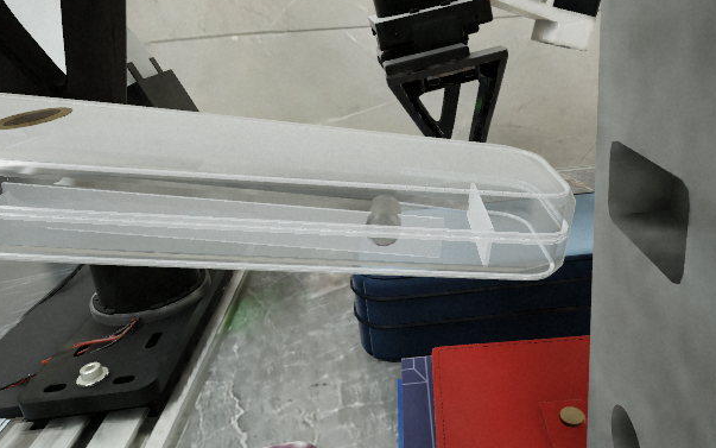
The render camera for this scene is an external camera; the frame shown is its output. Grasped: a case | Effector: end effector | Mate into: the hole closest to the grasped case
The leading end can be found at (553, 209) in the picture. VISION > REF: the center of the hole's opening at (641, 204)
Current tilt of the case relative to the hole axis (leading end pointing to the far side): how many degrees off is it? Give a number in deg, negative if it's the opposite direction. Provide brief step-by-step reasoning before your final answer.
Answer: If it were straight, the case would be seen about 76° from end-on
It's seen about 72° from end-on
Its rear end leans 76 - 72 = 4° to the near side, so its leading end points to the far side
Answer: +4
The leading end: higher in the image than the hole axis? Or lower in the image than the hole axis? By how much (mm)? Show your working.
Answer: Leading end at (553, 209), hole at (641, 204)
Gap along the axis ≈ 16.2 mm
Pushed straight in, it lands at (639, 202)
Its miss has a component of 2.2 px toward the top of the picture
Scale that way ≈ 5.38 px/mm
Offset = 2.2 / 5.38 = 0.4 mm
Answer: higher, 0.4 mm
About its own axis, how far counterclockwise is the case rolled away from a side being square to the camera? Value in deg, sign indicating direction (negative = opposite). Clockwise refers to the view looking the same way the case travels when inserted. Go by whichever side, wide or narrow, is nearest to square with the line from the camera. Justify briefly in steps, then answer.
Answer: Across its leading end, its midline runs from (546, 246) to (561, 169)
Square to the camera, that would run from (550, 250) to (556, 168)
So it's rolled about 19° clockwise
Answer: -19
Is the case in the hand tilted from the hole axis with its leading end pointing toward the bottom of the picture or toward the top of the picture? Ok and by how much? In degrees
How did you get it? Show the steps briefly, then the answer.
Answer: Leading end at (553, 209)
50 mm back along its center line: (281, 186)
If it were straight, that would be at (286, 230)
The difference has a component of 43.6 px toward the top of the picture
At about 5.47 px/mm, that's 43.6 / 5.47 = 8.0 mm
Its rear end leans asin(8.0 / 50) = 9° that way, so its leading end points toward the bottom of the picture
Answer: down, 9°
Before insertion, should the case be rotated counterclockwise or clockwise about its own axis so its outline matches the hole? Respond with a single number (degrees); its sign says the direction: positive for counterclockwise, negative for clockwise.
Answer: 0
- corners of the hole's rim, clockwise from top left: (610, 136), (691, 185), (681, 292), (607, 216)
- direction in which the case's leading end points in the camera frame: [0.99, 0.08, 0.08]
